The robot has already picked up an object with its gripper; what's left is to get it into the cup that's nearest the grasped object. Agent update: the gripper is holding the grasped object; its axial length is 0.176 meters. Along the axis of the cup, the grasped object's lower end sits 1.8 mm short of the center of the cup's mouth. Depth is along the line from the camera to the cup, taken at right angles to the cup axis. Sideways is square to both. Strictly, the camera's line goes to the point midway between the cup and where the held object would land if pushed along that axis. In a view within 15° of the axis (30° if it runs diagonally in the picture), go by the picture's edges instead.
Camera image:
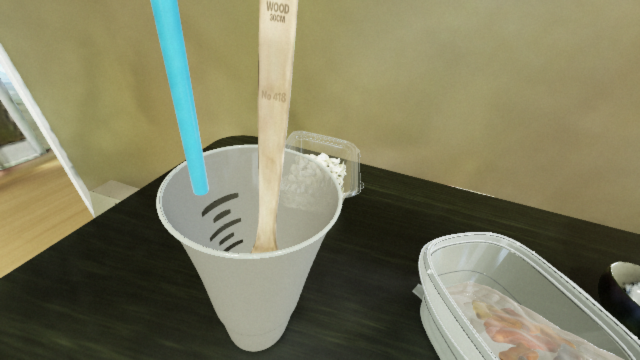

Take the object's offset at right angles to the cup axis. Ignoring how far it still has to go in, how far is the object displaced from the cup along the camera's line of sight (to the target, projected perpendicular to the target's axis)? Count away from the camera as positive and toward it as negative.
-5 mm
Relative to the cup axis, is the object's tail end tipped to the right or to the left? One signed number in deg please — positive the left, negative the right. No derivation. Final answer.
0.0
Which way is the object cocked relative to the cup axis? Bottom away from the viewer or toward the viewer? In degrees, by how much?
Away, 1.1°
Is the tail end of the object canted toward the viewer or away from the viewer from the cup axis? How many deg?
Toward, 1.1°
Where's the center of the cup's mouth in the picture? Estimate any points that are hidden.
[258, 183]
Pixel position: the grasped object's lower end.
[201, 191]
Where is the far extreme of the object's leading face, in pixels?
[201, 187]
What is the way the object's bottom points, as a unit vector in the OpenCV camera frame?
[-0.17, 0.79, 0.58]
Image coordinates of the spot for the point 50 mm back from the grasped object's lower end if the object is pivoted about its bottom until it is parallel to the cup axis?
[181, 89]
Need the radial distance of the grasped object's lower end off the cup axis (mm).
30 mm
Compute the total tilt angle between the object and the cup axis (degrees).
1.1°
